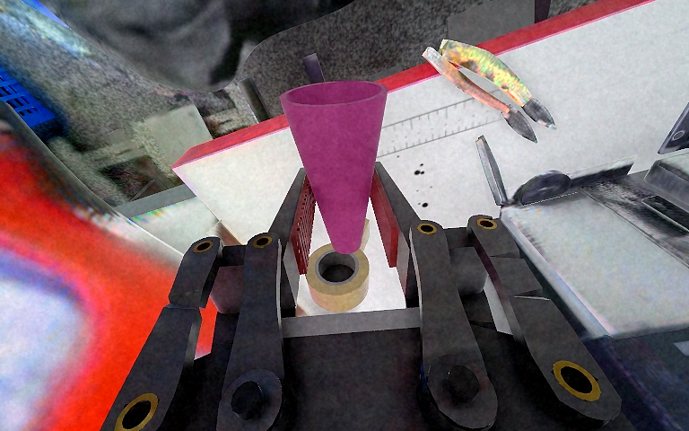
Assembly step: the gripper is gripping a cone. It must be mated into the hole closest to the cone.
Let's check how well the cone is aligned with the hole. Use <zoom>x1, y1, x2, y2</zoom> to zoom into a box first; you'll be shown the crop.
<zoom>260, 90, 480, 310</zoom>
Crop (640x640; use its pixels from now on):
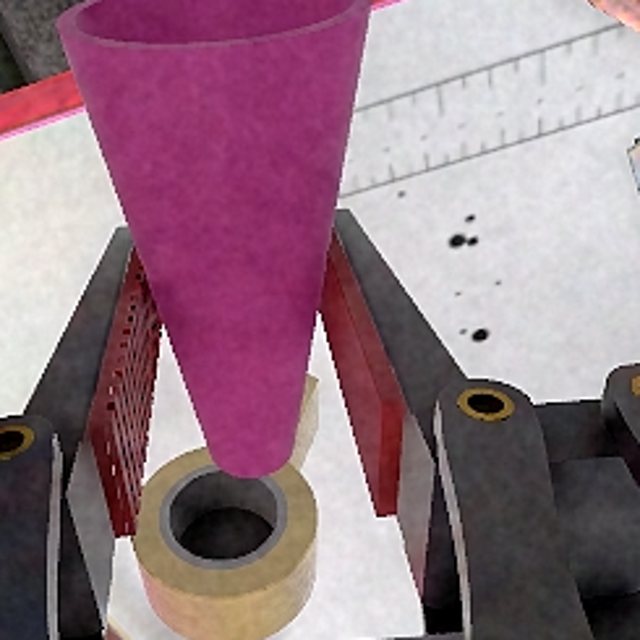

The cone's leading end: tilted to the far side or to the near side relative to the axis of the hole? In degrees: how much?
Near side, 2 degrees

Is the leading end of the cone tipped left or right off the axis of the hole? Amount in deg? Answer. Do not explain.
Right, 1 degree
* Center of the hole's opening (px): (223, 512)
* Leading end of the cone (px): (251, 445)
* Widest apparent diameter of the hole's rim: 110 px
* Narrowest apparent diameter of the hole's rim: 89 px
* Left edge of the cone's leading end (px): (208, 450)
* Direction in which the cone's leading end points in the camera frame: [0.07, 0.77, 0.63]
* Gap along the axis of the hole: 26.8 mm
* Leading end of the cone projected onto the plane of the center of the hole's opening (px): (256, 510)
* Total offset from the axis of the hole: 9.3 mm
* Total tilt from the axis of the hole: 3 degrees
